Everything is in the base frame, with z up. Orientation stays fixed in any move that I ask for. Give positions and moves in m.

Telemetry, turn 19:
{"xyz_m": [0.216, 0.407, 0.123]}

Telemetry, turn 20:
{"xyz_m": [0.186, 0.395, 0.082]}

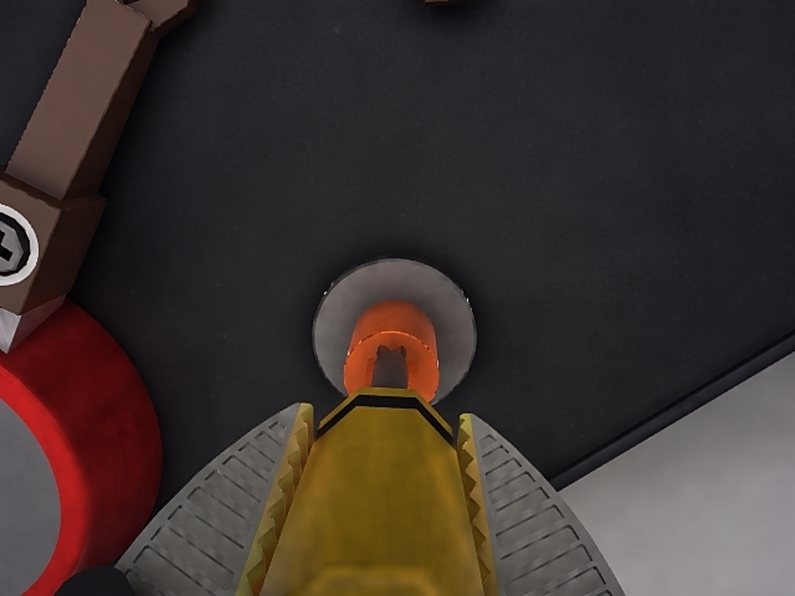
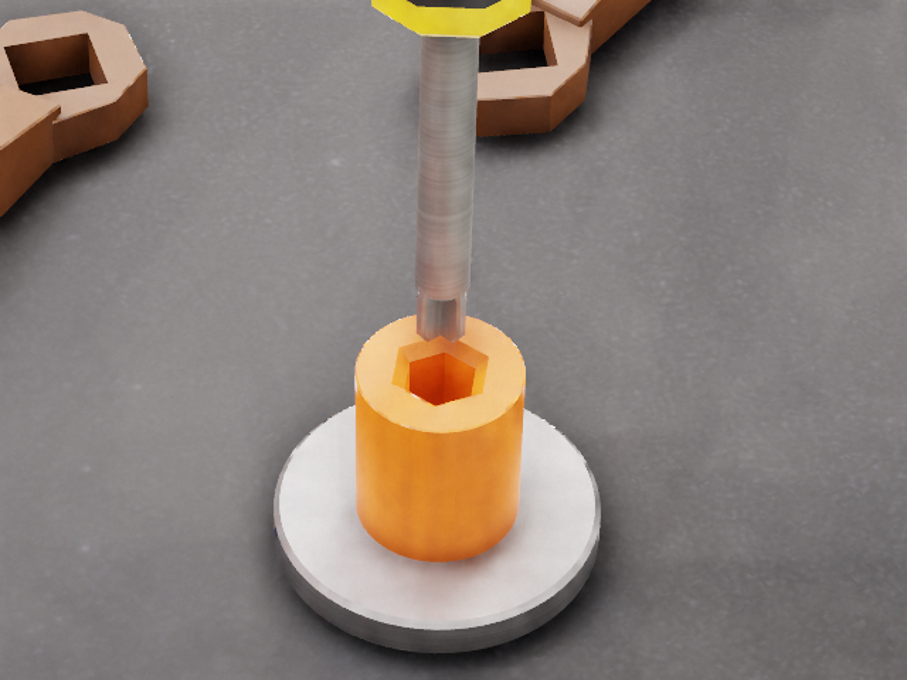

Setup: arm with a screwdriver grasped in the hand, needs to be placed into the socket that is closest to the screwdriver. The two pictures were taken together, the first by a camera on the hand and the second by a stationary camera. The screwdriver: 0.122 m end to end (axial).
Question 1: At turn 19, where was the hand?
[0.216, 0.407, 0.123]

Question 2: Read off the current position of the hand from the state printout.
[0.186, 0.395, 0.082]
